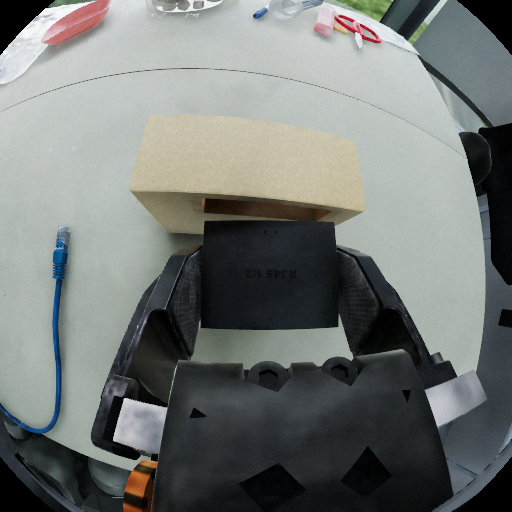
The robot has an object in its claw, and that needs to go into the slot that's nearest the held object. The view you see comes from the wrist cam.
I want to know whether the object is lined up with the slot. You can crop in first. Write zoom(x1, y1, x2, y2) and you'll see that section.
zoom(130, 150, 350, 370)
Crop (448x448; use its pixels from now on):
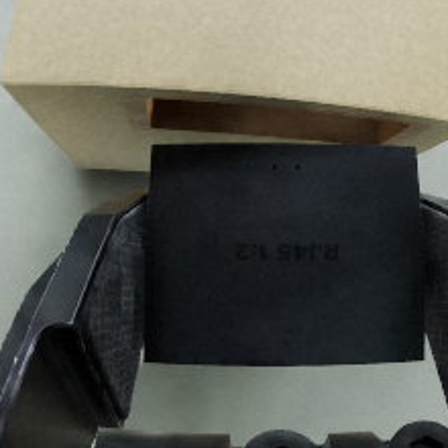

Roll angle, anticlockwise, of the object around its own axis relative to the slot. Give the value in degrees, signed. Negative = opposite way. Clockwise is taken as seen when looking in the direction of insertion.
10

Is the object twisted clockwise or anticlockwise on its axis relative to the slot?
Anticlockwise

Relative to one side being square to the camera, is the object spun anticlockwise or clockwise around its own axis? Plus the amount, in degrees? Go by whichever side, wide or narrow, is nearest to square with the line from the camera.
3 degrees clockwise

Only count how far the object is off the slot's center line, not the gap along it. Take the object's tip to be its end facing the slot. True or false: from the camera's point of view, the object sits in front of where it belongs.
False

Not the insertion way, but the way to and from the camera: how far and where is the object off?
3 mm too far from the camera

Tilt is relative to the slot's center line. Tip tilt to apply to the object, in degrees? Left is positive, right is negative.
-2°

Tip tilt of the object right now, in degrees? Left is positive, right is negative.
+2°

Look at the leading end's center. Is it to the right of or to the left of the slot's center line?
Right

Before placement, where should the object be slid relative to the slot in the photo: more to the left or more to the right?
It should be slid more to the left.

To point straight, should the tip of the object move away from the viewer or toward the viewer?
toward

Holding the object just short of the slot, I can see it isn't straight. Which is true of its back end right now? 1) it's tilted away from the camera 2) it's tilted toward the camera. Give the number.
2
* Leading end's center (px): (283, 156)
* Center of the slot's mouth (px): (276, 123)
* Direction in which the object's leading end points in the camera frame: [0.01, -0.98, 0.19]
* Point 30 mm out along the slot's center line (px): (273, 260)
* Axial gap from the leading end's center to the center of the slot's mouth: 7 mm
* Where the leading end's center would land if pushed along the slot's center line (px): (284, 127)
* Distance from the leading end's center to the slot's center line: 3 mm
